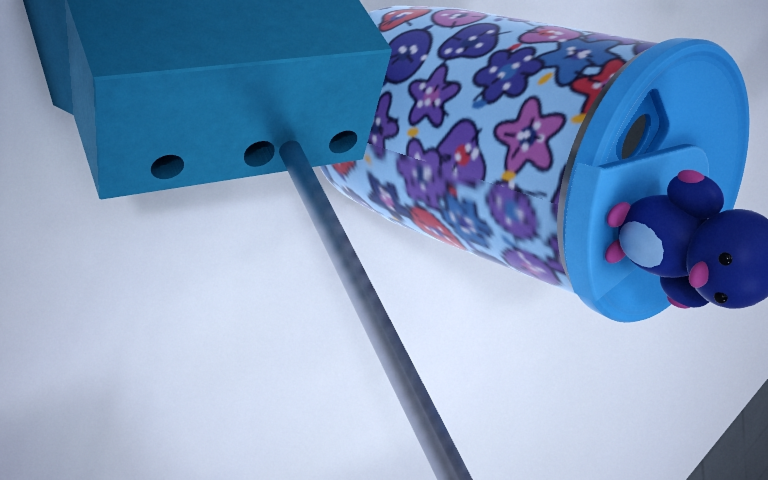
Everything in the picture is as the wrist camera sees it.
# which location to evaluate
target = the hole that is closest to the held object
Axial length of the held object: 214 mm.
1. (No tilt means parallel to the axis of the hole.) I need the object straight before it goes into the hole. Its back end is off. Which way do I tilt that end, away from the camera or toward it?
Away from the camera.
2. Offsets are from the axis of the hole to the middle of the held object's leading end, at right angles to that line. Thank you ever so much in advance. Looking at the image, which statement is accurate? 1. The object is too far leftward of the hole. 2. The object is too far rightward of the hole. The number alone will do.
2
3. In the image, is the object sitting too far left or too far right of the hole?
Right
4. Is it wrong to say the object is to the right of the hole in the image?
No
